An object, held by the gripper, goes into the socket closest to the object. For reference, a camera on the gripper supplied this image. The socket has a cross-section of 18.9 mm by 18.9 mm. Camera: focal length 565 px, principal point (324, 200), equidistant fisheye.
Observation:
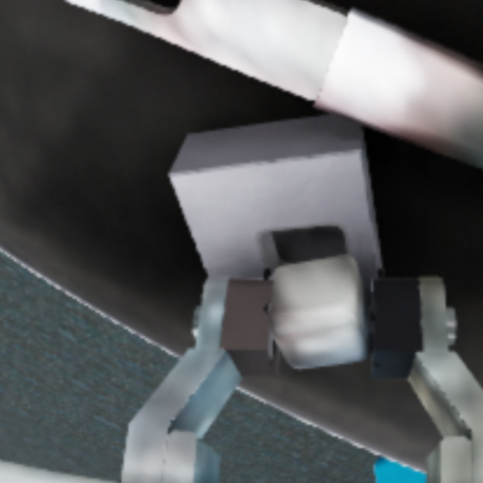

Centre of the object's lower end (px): (323, 281)
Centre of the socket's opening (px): (306, 260)
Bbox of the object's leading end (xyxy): [273, 248, 370, 309]
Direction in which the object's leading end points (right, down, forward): [0.03, -0.64, 0.77]
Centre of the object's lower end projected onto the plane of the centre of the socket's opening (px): (324, 268)
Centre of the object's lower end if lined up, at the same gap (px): (305, 273)
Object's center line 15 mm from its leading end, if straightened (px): (320, 331)
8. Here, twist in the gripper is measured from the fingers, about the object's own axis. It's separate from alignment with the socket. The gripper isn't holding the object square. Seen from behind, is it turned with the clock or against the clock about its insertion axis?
It's turned against the clock.
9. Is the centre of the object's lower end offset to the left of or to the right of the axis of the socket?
Right
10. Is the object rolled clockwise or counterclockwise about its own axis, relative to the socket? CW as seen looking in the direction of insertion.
Counterclockwise
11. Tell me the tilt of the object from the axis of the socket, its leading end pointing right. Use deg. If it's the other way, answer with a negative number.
-1
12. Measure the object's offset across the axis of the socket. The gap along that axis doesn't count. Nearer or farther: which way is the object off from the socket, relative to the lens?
Farther
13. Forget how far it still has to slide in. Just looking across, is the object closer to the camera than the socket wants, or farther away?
farther away
